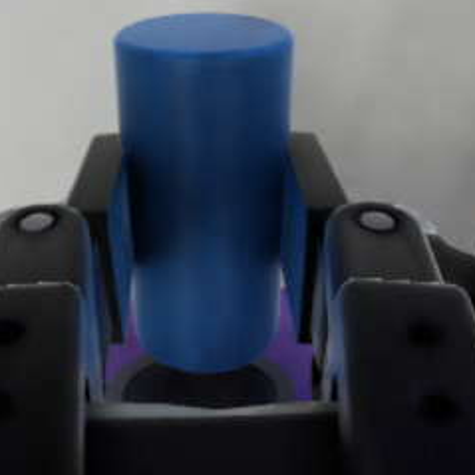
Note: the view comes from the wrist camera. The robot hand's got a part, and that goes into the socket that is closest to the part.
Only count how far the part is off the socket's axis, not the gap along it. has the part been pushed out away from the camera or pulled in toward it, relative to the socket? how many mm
pushed out away from the camera, 7 mm

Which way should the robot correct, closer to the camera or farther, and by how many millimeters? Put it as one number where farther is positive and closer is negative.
-7 mm

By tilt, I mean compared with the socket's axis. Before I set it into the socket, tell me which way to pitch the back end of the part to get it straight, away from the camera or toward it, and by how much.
Away from the camera by 12°

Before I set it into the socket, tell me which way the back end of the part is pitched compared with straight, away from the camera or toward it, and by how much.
Toward the camera by 12°

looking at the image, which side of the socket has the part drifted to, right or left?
right

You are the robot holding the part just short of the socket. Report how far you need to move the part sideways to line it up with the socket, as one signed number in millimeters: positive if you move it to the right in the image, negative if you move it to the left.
-2 mm
